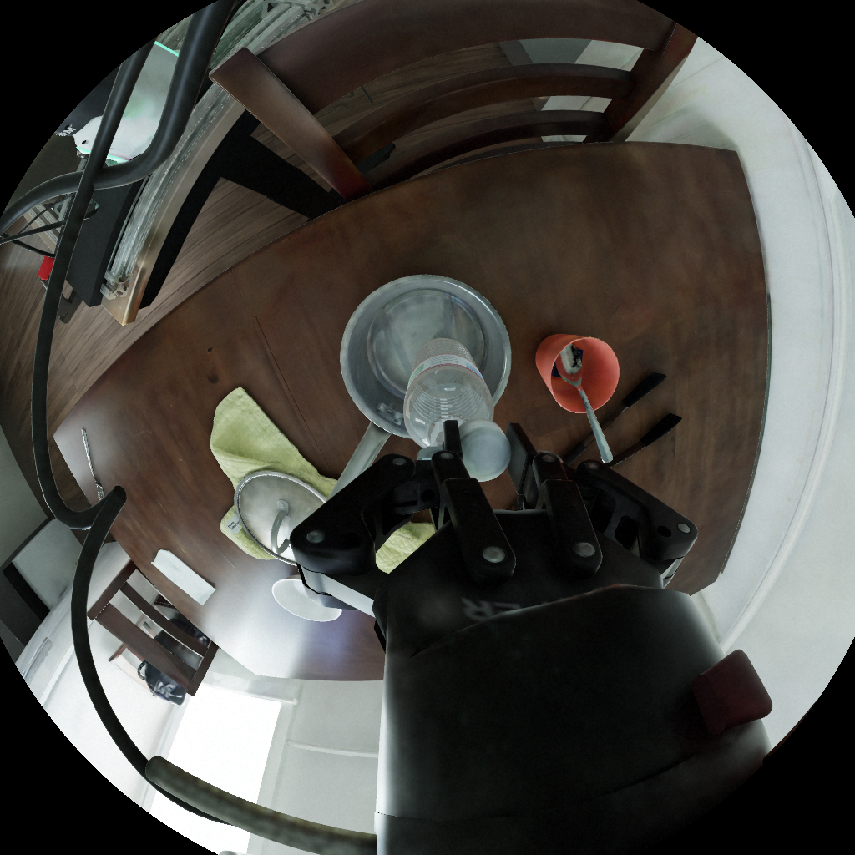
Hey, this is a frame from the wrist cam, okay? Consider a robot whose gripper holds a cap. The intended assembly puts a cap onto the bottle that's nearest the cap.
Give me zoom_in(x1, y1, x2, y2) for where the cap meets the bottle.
zoom_in(360, 370, 520, 530)
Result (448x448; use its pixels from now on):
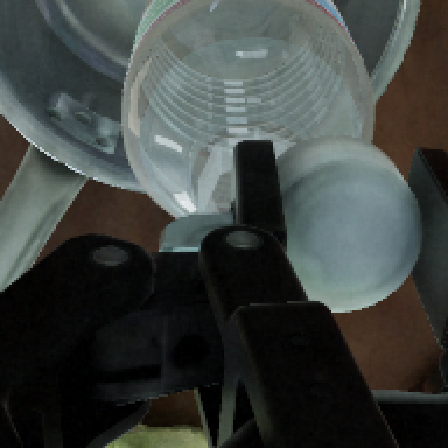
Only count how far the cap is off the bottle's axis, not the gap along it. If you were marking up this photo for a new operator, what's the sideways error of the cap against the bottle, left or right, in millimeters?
Right, 14.2 mm
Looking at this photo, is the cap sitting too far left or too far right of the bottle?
It's sitting too far right.
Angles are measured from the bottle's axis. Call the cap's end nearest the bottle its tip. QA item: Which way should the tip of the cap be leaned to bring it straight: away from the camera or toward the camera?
The tip should be leaned 7° toward the camera.
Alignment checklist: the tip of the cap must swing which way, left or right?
right
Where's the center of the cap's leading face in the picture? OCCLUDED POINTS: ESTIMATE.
(330, 208)
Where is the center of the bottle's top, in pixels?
(258, 208)
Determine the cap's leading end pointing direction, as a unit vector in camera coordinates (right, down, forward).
[-0.01, -0.29, 0.96]
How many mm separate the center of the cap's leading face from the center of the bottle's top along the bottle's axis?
9.4 mm
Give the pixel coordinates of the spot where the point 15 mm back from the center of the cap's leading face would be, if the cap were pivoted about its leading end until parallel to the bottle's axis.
(340, 247)
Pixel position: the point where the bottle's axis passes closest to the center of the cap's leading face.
(260, 231)
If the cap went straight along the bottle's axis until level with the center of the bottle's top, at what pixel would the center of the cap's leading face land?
(325, 186)
